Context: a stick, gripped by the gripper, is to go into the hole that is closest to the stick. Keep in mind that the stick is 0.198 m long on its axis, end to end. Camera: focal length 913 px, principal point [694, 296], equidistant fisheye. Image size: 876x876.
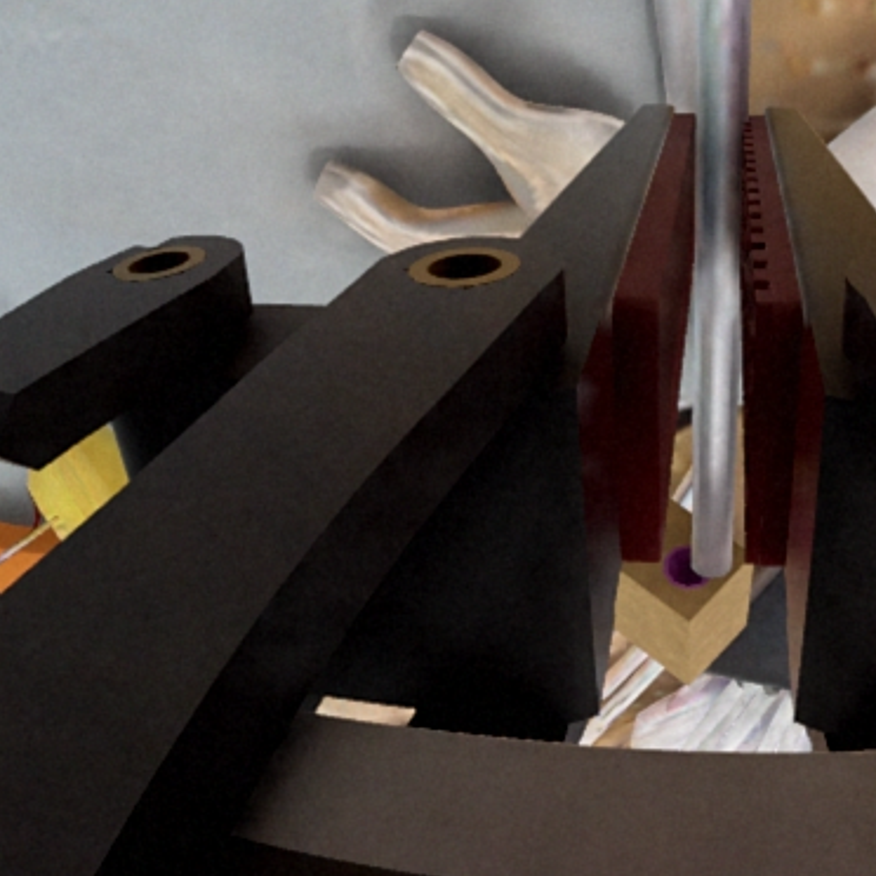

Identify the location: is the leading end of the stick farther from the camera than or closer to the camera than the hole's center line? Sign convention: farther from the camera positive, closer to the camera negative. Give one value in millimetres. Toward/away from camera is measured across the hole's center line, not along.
-3
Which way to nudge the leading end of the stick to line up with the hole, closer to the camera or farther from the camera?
Farther
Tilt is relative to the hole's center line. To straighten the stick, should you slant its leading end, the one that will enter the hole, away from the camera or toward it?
away
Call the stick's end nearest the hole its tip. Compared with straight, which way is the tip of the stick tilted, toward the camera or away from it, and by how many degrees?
Toward the camera, 15°
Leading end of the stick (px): [711, 564]
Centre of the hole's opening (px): [688, 566]
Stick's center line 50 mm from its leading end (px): [718, 309]
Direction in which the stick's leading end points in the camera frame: [-0.01, 0.89, 0.45]
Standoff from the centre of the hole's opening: 7 mm
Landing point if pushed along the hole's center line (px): [710, 583]
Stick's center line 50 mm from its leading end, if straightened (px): [719, 368]
